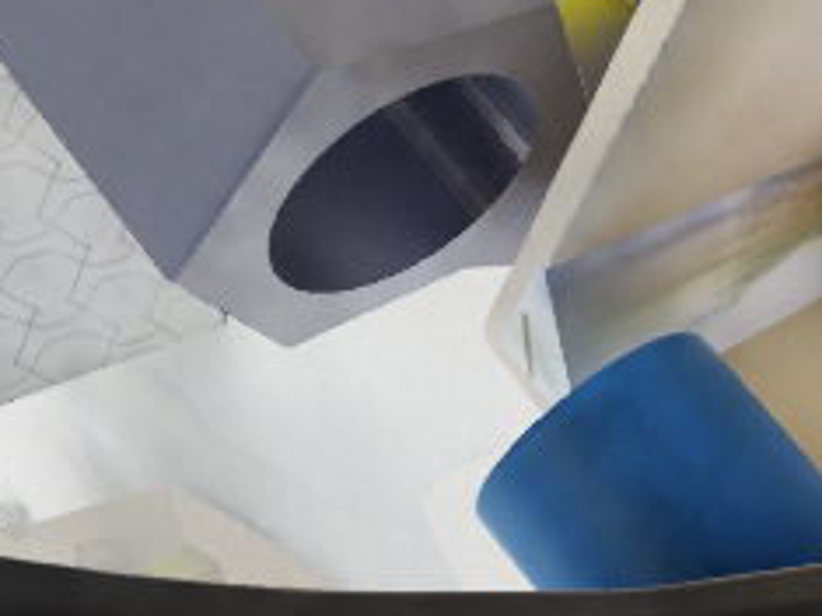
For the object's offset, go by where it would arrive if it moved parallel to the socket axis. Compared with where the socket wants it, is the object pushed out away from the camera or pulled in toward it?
Pulled in

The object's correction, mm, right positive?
1.0 mm

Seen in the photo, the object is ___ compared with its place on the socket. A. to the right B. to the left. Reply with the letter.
B

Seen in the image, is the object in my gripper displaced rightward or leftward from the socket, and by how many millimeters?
Leftward, 1.0 mm
